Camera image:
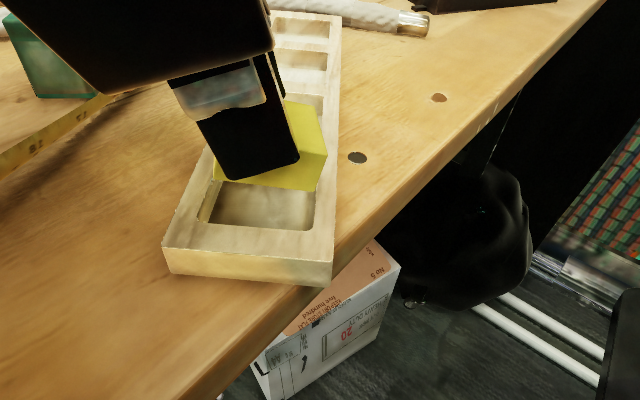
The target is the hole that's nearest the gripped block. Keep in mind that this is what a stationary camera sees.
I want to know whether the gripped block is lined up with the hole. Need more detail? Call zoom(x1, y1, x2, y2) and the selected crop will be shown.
zoom(150, 80, 370, 300)
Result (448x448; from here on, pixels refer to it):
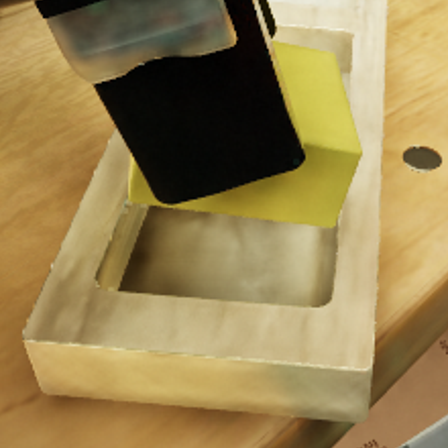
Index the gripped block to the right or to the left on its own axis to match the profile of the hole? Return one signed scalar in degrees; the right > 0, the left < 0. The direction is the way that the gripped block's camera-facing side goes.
-13
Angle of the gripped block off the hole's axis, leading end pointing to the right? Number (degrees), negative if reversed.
-14
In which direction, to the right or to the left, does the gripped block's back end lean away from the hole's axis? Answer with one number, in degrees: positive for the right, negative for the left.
14
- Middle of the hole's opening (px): (231, 217)
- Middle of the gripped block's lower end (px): (230, 160)
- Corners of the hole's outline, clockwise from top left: (149, 141), (346, 159), (331, 311), (90, 289)
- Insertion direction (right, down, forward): [-0.07, 0.72, 0.69]
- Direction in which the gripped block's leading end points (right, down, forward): [-0.31, 0.71, 0.63]
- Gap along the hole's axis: 13.2 mm
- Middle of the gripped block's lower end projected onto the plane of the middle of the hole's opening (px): (232, 219)
